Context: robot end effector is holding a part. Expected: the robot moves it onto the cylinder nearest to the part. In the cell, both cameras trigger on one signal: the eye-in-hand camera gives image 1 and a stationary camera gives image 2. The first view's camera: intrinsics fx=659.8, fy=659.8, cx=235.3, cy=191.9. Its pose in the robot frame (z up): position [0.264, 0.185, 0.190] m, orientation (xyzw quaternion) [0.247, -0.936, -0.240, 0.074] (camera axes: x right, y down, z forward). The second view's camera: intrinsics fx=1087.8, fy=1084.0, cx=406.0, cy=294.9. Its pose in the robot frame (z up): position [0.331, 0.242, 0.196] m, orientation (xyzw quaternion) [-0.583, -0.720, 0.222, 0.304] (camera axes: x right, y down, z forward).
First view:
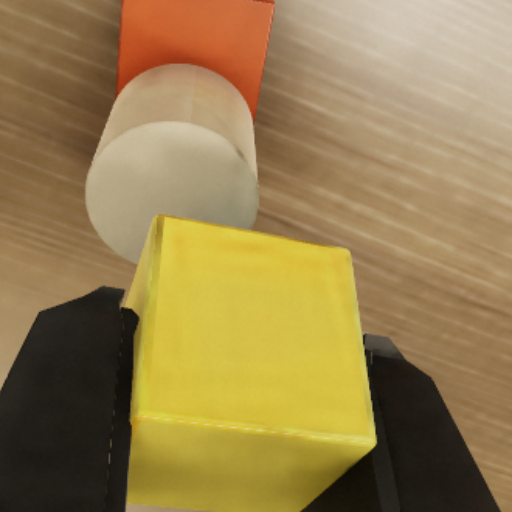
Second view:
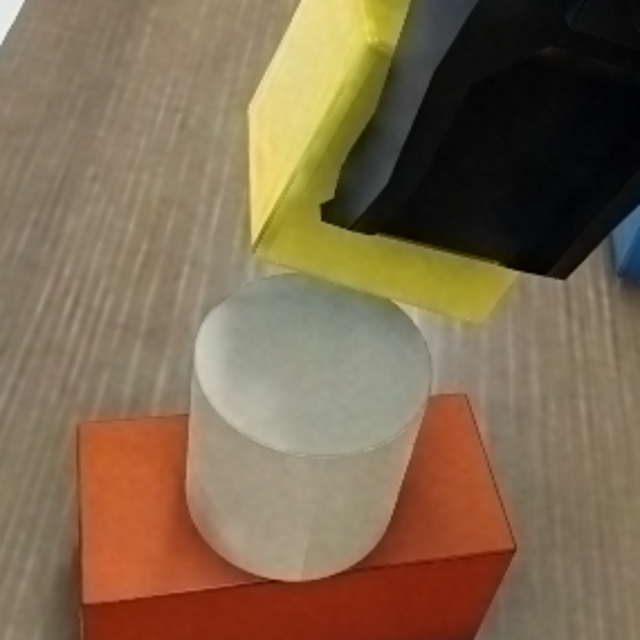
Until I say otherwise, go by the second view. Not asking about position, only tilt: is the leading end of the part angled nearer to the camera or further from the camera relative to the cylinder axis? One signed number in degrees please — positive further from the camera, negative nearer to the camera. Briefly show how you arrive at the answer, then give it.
If it were straight, the part would be seen about 48° from end-on
It's seen about 57° from end-on
Its tail end leans 57 - 48 = 9° further from the camera, so its leading end points nearer to the camera
Final answer: -9
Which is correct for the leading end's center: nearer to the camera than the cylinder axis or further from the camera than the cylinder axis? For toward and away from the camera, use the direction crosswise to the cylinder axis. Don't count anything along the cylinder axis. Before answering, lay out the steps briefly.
The second view: leading end at [359, 214], cylinder at [315, 356]
The first view: leading end at [228, 285], cylinder at [172, 202]
Let g be the gap along the axis, d the offset away from the second view's camera, and s the offset to the right in the second view
s ≈ 1.9 mm
In the second view it looks 18.0 mm out along the axis: 0.64 g + 0.77 d - 0.01 s = 18.0
In the first view it looks 10.3 mm across the axis (right is positive): 0.95 d - 0.32 s = 10.3
Solving: g = 14.3 mm, d = 11.5 mm
Final answer: further
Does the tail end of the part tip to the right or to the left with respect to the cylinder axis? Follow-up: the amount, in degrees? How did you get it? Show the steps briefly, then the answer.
Leading end at [359, 214]
10 mm back along its center line: [396, 153]
If it were straight, that would be at [372, 151]
The difference has a component of 24.7 px to the right
At about 8.62 px/mm, that's 24.7 / 8.62 = 2.9 mm
Its tail end leans asin(2.9 / 10) = 17° that way, so its leading end points to the left
Final answer: right, 17°
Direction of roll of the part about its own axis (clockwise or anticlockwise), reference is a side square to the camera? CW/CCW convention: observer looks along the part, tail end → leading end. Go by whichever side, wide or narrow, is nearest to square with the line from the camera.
anticlockwise
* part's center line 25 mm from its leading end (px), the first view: [227, 444]
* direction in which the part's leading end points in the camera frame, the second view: [-0.46, 0.68, 0.57]
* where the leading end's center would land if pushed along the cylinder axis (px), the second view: [343, 293]
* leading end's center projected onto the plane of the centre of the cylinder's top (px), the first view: [227, 236]
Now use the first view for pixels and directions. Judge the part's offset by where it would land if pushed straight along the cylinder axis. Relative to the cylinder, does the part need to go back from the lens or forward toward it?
Forward toward the lens, 6.3 mm.
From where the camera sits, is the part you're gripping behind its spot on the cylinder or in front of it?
Behind
